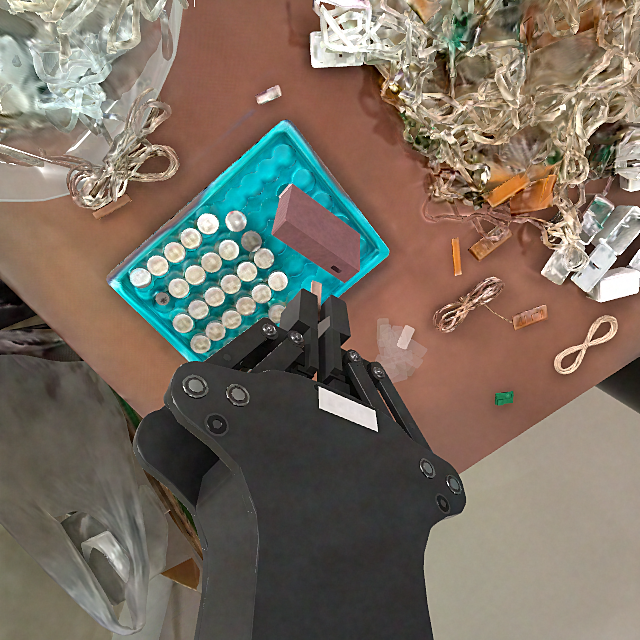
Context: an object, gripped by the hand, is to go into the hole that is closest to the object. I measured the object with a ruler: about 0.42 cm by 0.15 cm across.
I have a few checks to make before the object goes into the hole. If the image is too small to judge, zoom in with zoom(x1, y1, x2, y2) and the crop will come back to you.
zoom(260, 210, 360, 310)
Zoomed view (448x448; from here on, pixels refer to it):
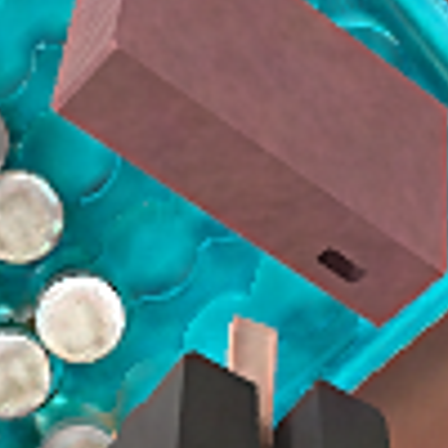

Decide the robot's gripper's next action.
Tilt the object's back end 2° farther from the camera, pivoting on its leading end. Turn it 16° clockwise, as seen from its back end. Shift the object 7.8 mm right and 5.1 mm farther from the camera. Then slide it straight in.
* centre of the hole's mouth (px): (341, 266)
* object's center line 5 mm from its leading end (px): (251, 363)
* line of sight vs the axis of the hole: 41°
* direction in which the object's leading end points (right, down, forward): [0.04, -0.72, 0.70]
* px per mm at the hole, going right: 10.2
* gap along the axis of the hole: 15.2 mm
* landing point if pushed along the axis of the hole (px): (265, 219)
